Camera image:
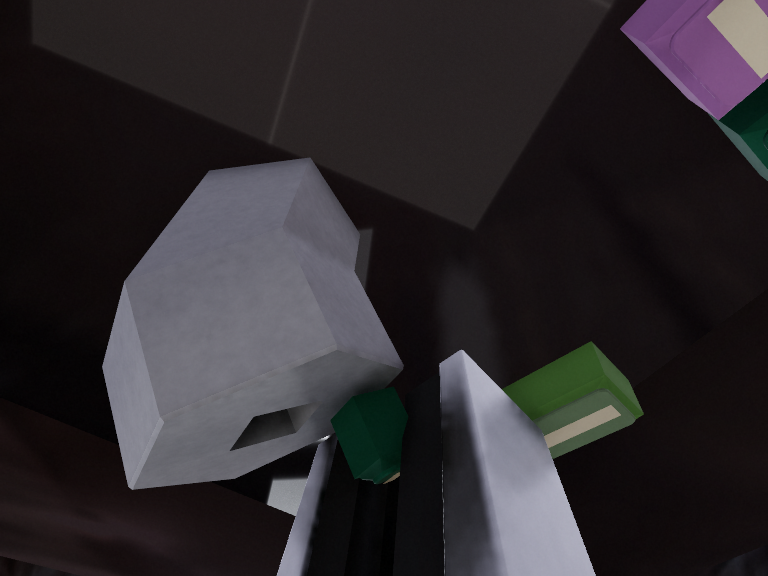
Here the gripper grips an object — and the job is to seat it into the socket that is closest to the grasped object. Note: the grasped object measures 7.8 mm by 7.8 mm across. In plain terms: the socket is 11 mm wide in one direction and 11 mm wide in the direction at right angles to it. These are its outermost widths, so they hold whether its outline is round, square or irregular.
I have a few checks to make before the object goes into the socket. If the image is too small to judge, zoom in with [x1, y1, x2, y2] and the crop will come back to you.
[110, 166, 520, 576]
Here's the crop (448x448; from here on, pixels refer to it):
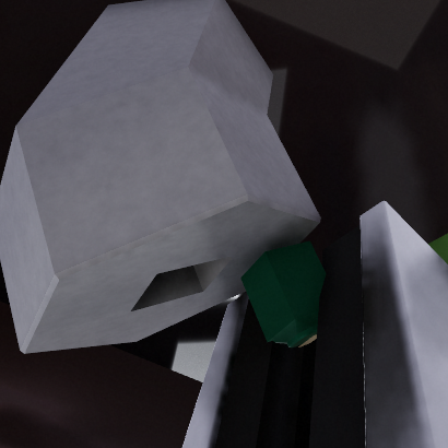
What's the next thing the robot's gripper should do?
Move the object 12.6 mm left and 4.0 mm towards the camera. Then slide it straight in.
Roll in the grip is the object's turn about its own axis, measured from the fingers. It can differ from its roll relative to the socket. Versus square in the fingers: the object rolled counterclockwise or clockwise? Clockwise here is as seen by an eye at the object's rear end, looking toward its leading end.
Counterclockwise
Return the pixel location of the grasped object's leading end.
[275, 259]
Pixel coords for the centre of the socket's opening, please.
[182, 283]
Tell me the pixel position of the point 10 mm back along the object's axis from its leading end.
[305, 326]
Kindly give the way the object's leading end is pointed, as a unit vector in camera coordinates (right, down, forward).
[-0.42, -0.79, 0.44]
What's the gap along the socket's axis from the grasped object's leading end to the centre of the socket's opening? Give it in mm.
1.2 mm
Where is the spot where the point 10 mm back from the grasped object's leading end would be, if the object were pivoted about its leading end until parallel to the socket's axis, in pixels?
[306, 326]
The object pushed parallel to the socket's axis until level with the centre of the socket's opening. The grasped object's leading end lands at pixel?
[271, 251]
